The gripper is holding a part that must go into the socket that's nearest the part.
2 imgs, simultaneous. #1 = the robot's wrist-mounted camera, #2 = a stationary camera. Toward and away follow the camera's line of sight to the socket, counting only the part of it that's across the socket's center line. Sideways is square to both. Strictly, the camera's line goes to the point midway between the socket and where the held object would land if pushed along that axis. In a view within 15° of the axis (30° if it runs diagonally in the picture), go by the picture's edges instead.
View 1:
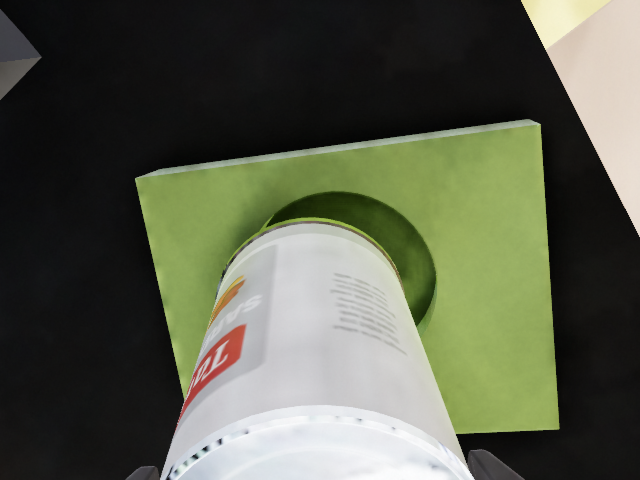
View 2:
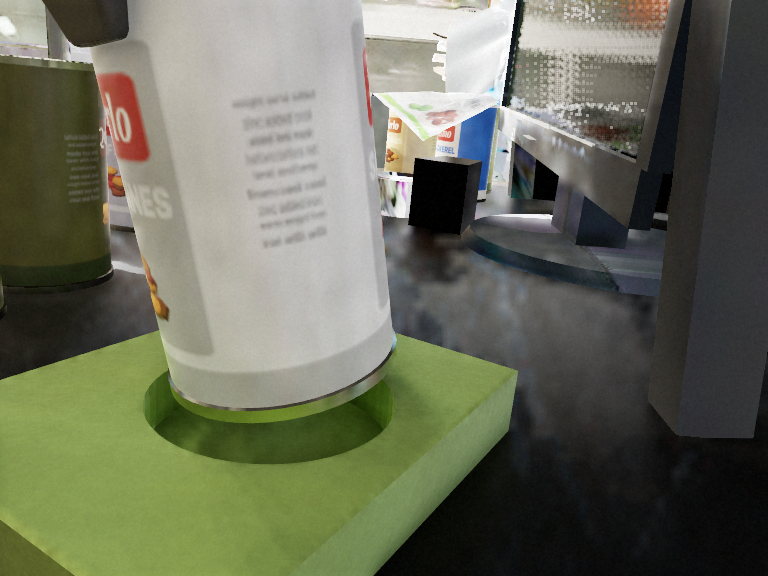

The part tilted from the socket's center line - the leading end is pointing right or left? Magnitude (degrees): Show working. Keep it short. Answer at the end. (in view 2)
Leading end at (285, 358)
50 mm back along its center line: (250, 146)
If it were straight, that would be at (295, 144)
The difference has a component of 45.1 px left
At about 4.81 px/mm, that's 45.1 / 4.81 = 9.4 mm
Its tail end leans asin(9.4 / 50) = 11° that way, so its leading end points right
=> Right, 11 degrees

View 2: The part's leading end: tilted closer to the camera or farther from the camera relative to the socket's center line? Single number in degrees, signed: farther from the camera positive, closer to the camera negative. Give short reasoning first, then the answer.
If it were straight, the part would be seen about 66° from end-on
It's seen about 63° from end-on
Its tail end leans 66 - 63 = 3° closer to the camera, so its leading end points farther from the camera
=> 3

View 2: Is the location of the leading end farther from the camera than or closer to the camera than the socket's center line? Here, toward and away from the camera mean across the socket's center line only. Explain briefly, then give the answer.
View 2: leading end at (285, 358), socket at (273, 394)
View 1: leading end at (310, 307), socket at (338, 286)
Let g be the gap along the axis, d the offset away from view 2's camera, and s the offset to the right in view 2
s ≈ 2.5 mm
In view 2 it looks 8.6 mm out along the axis: 0.89 g + 0.46 d = 8.6
In view 1 it looks 8.2 mm out along the axis: 0.35 g + 0.87 d - 0.35 s = 8.2
Solving: g = 5.4 mm, d = 8.3 mm
=> Farther

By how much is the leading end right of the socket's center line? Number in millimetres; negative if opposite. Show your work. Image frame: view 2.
Leading end at (285, 358), socket at (273, 394)
Gap along the axis ≈ 5.4 mm
Pushed straight in, it lands at (284, 378)
Its miss has a component of 10.7 px right
Scale that way ≈ 4.33 px/mm
Offset = 10.7 / 4.33 = 2.5 mm
=> 2.5
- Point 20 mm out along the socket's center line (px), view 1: (328, 312)
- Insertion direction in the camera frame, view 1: [0.16, -0.26, 0.95]
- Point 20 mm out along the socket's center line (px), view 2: (276, 312)
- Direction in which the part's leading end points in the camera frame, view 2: [0.09, 0.92, 0.37]
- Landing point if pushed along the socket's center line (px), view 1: (313, 300)
